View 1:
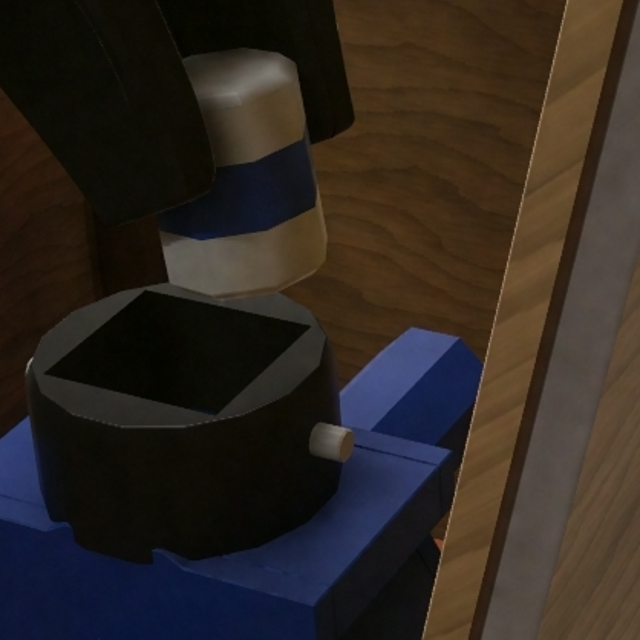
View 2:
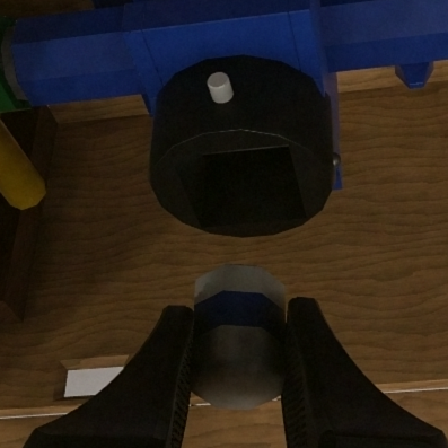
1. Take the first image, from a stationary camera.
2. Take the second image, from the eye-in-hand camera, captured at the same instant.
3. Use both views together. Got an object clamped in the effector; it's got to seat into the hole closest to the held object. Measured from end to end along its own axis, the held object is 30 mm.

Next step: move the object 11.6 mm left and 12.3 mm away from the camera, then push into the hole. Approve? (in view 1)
Not yet. Swing the object's tail end 6° right and 6° toward the camera, pivoting on its leading end. Then make that move, and guide it straight in.
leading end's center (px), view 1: (251, 272)
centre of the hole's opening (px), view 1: (178, 349)
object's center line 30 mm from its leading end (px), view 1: (212, 71)
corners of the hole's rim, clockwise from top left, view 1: (41, 374), (145, 289), (313, 325), (215, 416)
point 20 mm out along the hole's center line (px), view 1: (165, 230)
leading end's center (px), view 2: (239, 287)
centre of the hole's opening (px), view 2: (241, 188)
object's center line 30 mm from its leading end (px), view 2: (236, 389)
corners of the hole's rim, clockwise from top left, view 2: (169, 156), (288, 144), (307, 218), (200, 227)
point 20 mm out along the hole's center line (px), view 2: (239, 257)
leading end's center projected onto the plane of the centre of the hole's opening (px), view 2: (241, 227)
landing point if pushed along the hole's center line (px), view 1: (261, 383)
